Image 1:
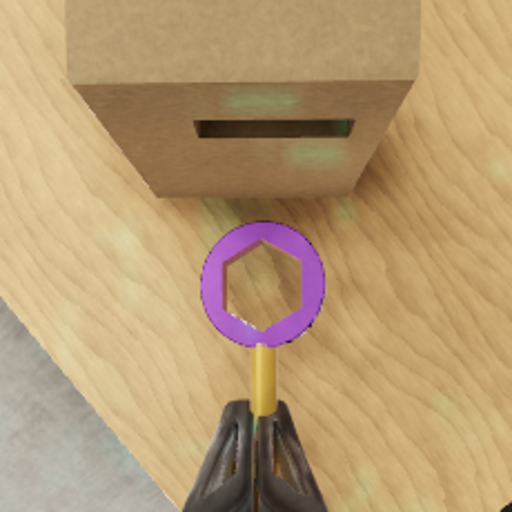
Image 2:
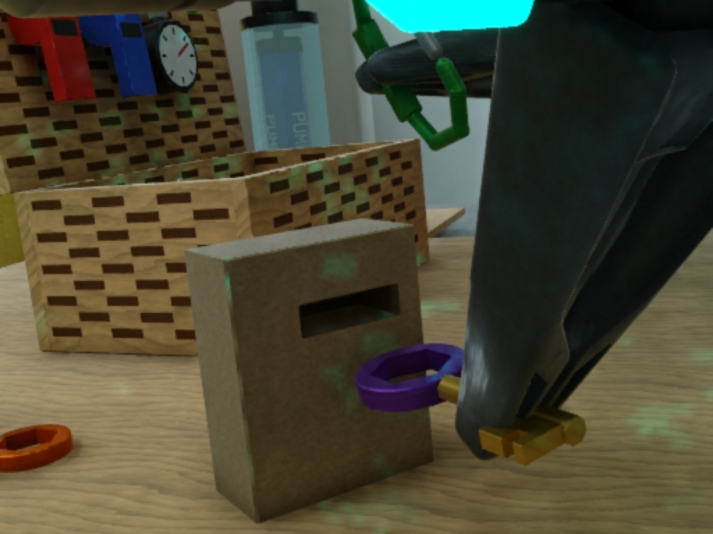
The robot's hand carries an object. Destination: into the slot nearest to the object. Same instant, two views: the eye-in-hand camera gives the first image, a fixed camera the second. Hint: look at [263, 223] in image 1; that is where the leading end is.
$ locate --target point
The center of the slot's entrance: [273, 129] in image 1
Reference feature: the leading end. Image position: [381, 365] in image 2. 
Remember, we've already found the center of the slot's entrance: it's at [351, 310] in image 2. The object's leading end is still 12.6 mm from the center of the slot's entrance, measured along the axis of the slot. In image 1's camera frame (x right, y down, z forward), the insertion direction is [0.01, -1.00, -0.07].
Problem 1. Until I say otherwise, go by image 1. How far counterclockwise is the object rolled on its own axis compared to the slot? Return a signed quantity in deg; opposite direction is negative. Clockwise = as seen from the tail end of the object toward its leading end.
8
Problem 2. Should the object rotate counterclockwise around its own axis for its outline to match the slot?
no
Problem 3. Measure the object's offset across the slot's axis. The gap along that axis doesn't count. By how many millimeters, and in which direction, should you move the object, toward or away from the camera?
9.2 mm toward the camera
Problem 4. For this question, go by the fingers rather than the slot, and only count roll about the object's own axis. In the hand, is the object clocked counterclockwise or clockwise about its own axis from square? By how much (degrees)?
counterclockwise, 7°
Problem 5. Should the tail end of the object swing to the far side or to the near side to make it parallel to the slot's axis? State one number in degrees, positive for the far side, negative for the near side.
1
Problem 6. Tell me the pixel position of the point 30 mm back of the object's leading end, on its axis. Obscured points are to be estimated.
[263, 393]
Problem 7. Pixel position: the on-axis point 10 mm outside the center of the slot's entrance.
[273, 194]
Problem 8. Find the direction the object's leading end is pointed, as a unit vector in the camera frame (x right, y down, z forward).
[0.00, -1.00, -0.06]
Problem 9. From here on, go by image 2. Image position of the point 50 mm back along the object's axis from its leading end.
[561, 427]
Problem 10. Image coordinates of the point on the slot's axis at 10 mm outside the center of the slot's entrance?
[376, 317]
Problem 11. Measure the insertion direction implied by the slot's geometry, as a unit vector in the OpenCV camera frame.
[-0.52, -0.11, 0.85]
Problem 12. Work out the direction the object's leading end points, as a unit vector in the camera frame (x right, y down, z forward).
[-0.53, -0.09, 0.85]
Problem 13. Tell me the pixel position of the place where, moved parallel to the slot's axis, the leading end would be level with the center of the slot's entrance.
[349, 353]
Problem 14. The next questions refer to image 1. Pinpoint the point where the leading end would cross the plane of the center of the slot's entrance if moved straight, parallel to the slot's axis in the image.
[263, 150]
